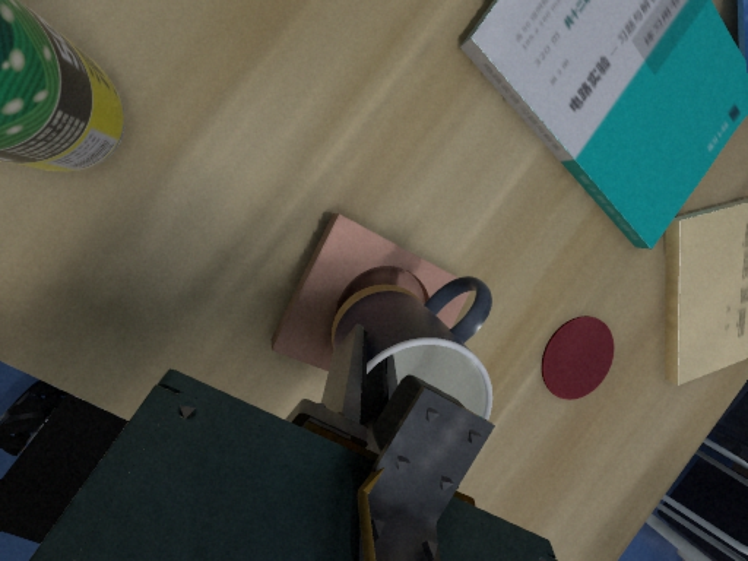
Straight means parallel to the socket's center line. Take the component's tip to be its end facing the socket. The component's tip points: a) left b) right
b
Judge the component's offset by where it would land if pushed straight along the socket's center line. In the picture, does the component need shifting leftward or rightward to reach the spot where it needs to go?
It needs shifting rightward.
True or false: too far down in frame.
True
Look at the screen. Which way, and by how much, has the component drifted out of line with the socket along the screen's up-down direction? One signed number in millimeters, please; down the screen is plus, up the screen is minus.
+11.5 mm
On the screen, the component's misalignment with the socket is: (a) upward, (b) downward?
(b) downward
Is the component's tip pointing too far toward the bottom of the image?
No
